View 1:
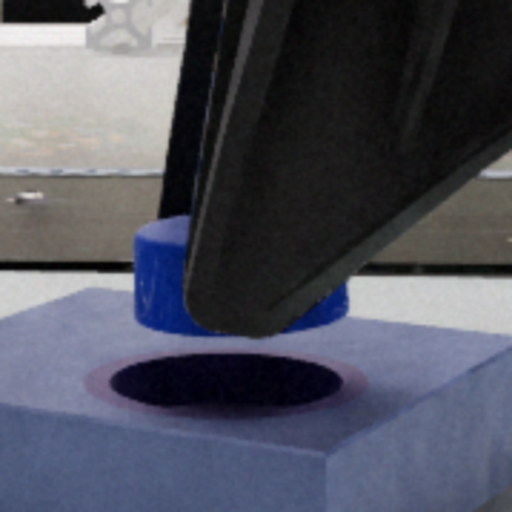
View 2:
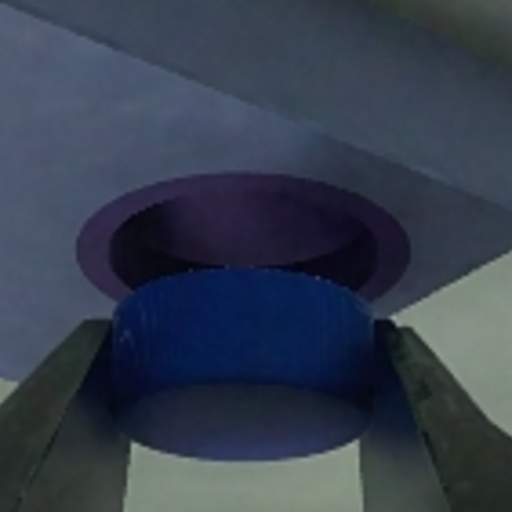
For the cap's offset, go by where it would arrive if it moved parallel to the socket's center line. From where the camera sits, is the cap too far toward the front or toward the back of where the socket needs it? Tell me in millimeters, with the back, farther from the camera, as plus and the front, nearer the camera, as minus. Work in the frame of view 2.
-2 mm
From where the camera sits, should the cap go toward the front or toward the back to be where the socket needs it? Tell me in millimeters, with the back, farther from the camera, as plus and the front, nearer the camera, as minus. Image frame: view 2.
+2 mm
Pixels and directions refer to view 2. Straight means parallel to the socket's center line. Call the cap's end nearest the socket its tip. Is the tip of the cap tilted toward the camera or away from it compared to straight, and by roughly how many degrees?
Toward the camera, 2.0°
